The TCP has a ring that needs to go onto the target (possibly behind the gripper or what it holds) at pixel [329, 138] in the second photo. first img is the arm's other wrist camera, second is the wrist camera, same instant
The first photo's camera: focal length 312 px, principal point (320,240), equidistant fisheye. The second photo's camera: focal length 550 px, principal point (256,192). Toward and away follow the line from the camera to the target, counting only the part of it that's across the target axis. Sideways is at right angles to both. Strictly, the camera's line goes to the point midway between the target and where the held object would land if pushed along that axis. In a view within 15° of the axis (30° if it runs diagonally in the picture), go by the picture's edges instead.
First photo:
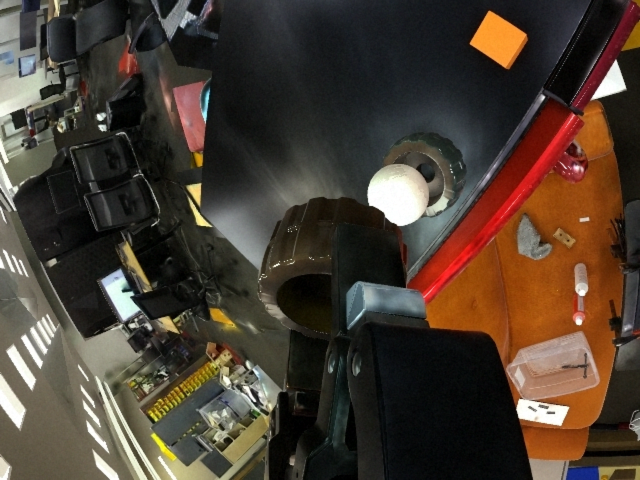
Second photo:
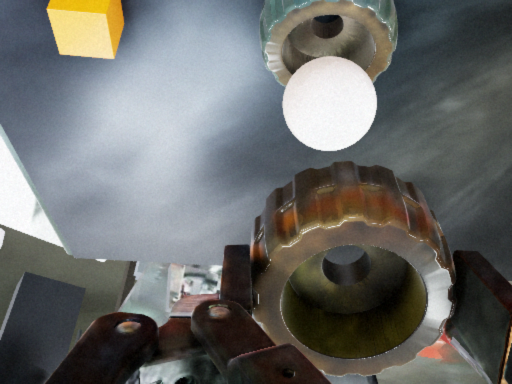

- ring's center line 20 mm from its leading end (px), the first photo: (332,285)
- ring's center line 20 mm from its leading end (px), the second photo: (349,280)
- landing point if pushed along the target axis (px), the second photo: (342,138)
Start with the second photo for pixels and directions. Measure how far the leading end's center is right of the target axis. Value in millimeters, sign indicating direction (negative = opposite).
5.0
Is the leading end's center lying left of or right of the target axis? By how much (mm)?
right, 5.0 mm
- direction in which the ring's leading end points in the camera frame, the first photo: [0.18, -0.68, 0.71]
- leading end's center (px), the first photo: (338,250)
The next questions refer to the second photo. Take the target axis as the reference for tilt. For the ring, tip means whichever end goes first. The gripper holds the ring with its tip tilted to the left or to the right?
The tip is tilted to the left.
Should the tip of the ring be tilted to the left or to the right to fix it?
The tip should be tilted to the right.
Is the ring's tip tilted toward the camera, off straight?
No.
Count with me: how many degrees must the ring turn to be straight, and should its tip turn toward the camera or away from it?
27 degrees, toward the camera.
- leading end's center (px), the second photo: (342,244)
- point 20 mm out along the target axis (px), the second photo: (328,180)
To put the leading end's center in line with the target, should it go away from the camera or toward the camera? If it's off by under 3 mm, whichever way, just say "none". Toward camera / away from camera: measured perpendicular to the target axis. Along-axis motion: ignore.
none
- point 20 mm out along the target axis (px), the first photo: (368,219)
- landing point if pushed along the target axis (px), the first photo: (383,212)
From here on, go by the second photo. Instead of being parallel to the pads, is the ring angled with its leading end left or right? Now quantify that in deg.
right, 3°
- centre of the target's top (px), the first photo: (385,205)
